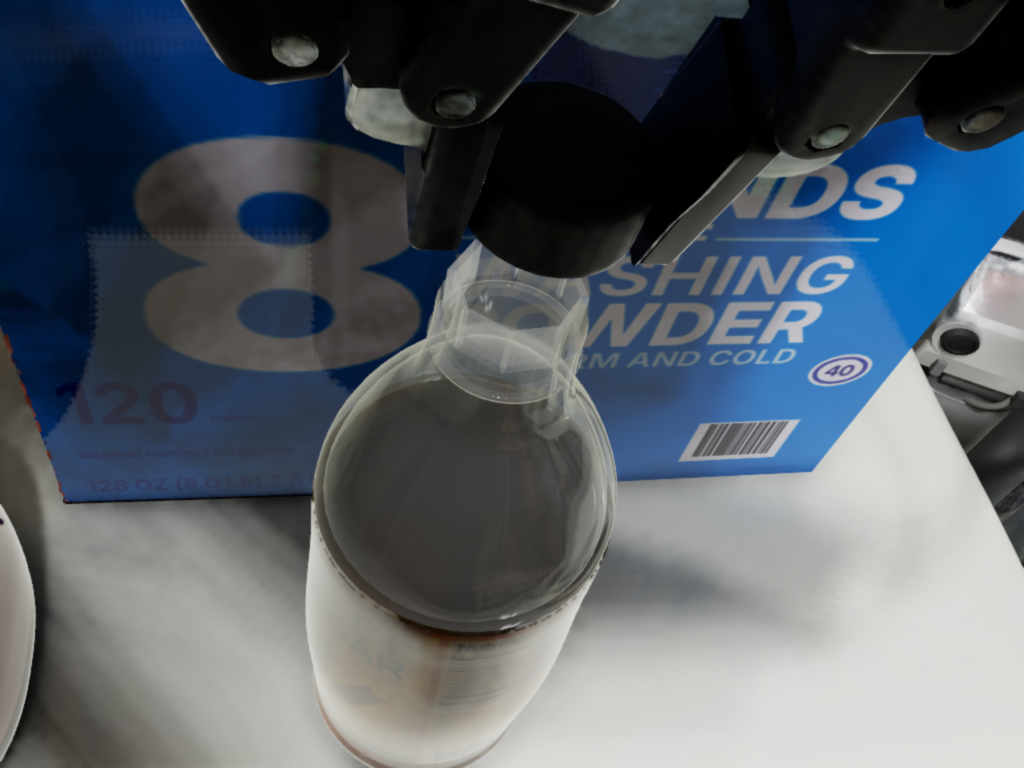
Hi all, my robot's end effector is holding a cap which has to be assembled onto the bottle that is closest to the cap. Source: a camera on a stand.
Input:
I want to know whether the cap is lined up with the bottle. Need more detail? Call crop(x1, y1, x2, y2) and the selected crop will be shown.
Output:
crop(380, 40, 700, 360)
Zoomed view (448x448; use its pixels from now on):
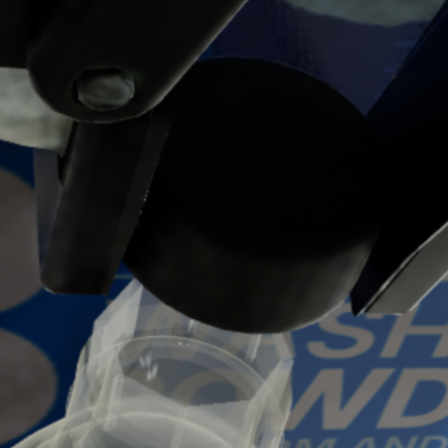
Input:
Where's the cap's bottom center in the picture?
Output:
[235, 229]
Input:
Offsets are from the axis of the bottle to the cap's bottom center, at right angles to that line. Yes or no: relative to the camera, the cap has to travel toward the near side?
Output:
Yes
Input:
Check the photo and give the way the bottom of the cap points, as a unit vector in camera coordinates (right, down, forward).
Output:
[-0.22, 0.50, 0.84]
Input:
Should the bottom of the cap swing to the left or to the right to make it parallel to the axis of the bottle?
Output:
right
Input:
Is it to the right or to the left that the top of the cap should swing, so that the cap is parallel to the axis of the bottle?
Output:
left
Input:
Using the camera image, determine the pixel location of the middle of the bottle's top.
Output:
[194, 340]
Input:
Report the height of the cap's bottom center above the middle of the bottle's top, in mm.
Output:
16
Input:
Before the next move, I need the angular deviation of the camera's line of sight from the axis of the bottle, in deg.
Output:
45
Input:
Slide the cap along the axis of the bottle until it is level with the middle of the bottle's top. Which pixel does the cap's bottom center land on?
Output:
[210, 324]
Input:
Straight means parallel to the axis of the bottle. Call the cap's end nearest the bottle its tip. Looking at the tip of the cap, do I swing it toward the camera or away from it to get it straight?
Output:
Toward
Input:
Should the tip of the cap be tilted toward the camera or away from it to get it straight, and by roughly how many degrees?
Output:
Toward the camera, 6°
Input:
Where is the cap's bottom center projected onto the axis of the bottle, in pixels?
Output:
[218, 245]
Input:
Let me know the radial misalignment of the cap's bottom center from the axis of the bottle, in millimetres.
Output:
4
